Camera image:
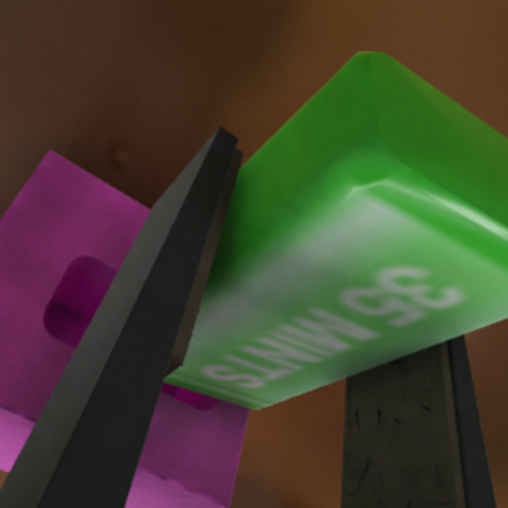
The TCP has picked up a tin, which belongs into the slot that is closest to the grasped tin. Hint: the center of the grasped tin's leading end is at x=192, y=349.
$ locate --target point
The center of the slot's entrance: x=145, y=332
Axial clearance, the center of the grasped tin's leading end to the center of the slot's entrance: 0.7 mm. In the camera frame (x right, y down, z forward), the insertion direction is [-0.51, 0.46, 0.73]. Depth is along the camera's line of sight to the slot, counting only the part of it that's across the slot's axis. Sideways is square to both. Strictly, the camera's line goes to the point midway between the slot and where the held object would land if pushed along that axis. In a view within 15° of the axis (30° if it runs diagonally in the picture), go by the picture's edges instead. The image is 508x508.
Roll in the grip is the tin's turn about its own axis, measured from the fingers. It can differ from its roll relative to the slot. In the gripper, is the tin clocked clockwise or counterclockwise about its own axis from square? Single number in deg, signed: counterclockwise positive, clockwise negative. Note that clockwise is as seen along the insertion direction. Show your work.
Across its leading end, its midline runs from x=186, y=391 to x=197, y=310
Square in the fingers, that would run from x=179, y=388 to x=203, y=313
So it's rolled about 10° counterclockwise
=> 10
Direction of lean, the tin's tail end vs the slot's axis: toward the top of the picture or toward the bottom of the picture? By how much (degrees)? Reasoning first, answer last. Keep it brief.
Leading end at x=192, y=349
50 mm back along its center line: x=322, y=269
If it were straight, that would be at x=320, y=265
The difference has a component of 4.1 px toward the bottom of the picture
At about 5.37 px/mm, that's 4.1 / 5.37 = 0.8 mm
Its tail end leans asin(0.8 / 50) = 1° that way, so its leading end points toward the top of the picture
=> 1° down
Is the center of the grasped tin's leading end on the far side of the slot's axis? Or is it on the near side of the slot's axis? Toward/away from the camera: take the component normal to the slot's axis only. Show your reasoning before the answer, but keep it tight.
Leading end at x=192, y=349, slot at x=145, y=332
Gap along the axis ≈ 0.7 mm
Pushed straight in, it lands at x=190, y=349
Its miss has a component of 26.9 px to the far side
Scale that way ≈ 3.33 px/mm
Offset = 26.9 / 3.33 = 8.1 mm
=> far side
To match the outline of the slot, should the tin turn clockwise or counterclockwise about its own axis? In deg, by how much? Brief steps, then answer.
Across its leading end, its midline runs from x=186, y=391 to x=197, y=310
Matched to the slot, that would run from x=179, y=388 to x=203, y=313
So it's rolled about 10° counterclockwise
=> 10° clockwise
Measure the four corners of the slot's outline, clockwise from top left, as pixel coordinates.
x=77, y=248, x=235, y=335, x=215, y=417, x=34, y=328
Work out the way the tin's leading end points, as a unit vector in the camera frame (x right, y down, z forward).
[-0.52, 0.45, 0.73]
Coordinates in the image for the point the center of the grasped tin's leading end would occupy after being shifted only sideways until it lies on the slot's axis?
x=147, y=331
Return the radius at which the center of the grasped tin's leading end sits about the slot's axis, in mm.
13.0
